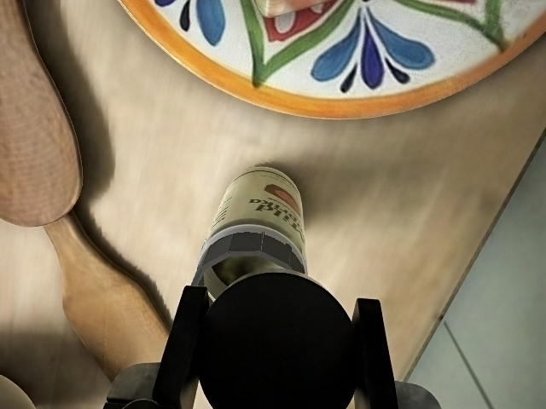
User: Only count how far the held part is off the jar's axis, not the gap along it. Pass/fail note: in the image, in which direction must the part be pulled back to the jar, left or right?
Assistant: Left
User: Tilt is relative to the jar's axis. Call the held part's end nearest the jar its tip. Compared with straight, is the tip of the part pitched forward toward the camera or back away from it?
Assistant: The tip is pitched back away from the camera.
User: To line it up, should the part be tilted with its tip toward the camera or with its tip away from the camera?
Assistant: Tilt it 27° with its tip toward the camera.
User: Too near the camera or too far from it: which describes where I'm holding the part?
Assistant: Too far from it.
